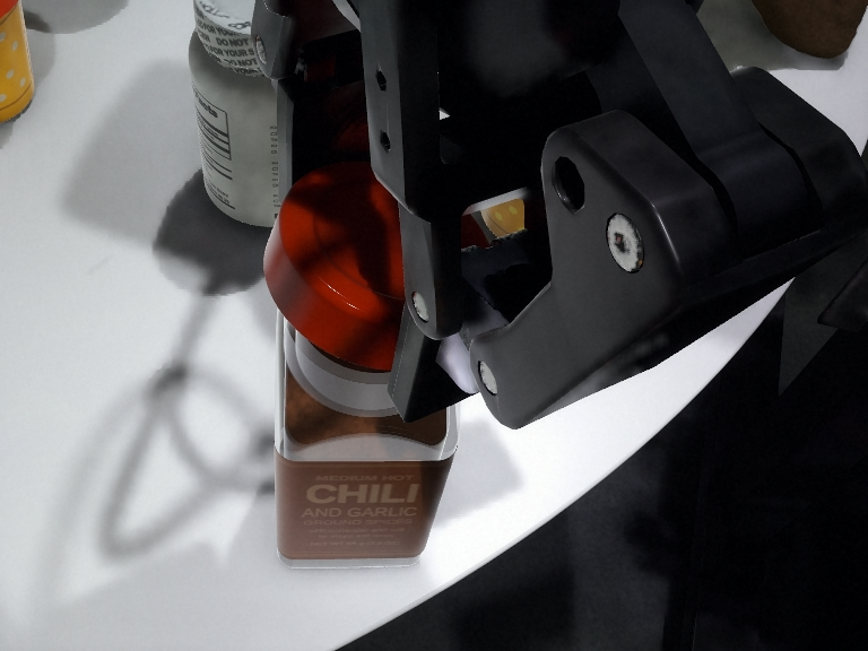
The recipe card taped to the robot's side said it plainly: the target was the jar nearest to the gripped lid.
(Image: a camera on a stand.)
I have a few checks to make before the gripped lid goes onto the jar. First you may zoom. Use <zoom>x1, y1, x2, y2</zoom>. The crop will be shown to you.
<zoom>110, 120, 500, 510</zoom>
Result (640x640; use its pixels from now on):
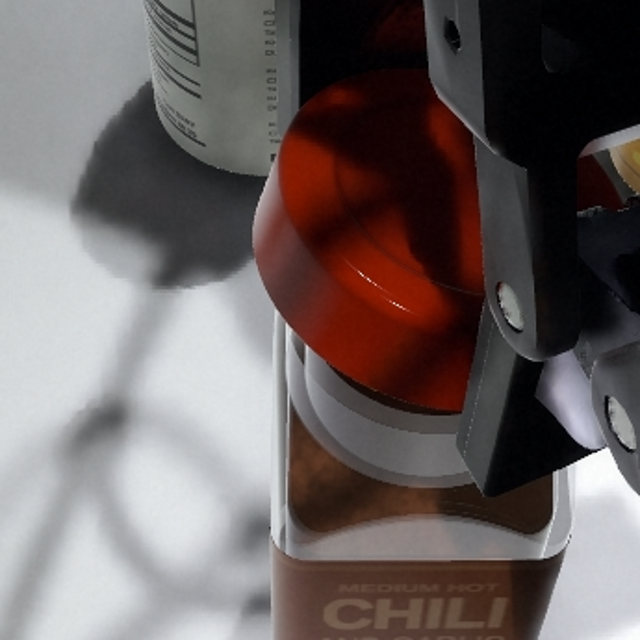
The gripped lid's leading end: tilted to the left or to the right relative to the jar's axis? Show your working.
Leading end at (429, 267)
10 mm back along its center line: (455, 213)
If it were straight, that would be at (435, 219)
The difference has a component of 18.8 px to the right
At about 8.44 px/mm, that's 18.8 / 8.44 = 2.2 mm
Its back end leans asin(2.2 / 10) = 13° that way, so its leading end points to the left
So: Left
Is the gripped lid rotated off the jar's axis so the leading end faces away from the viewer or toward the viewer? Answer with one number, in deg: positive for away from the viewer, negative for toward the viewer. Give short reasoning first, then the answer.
Leading end at (429, 267)
10 mm back along its center line: (455, 213)
If it were straight, that would be at (435, 219)
The difference has a component of 10.0 px away from the viewer
At about 6.74 px/mm, that's 10.0 / 6.74 = 1.5 mm
Its back end leans asin(1.5 / 10) = 9° that way, so its leading end points toward the viewer
So: -9
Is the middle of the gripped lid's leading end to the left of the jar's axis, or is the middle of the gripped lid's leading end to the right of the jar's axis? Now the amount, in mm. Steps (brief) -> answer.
Leading end at (429, 267), jar at (434, 305)
Gap along the axis ≈ 10.7 mm
Pushed straight on, it lands at (423, 315)
Its miss has a component of 9.5 px to the left
Scale that way ≈ 7.77 px/mm
Offset = 9.5 / 7.77 = 1.2 mm
So: Left, 1.2 mm
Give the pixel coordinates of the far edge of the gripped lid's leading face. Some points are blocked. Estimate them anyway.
(439, 146)
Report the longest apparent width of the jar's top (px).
296 px
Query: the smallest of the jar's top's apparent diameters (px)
243 px
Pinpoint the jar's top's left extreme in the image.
(285, 286)
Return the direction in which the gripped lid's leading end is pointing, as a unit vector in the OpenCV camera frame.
[-0.35, 0.61, 0.71]
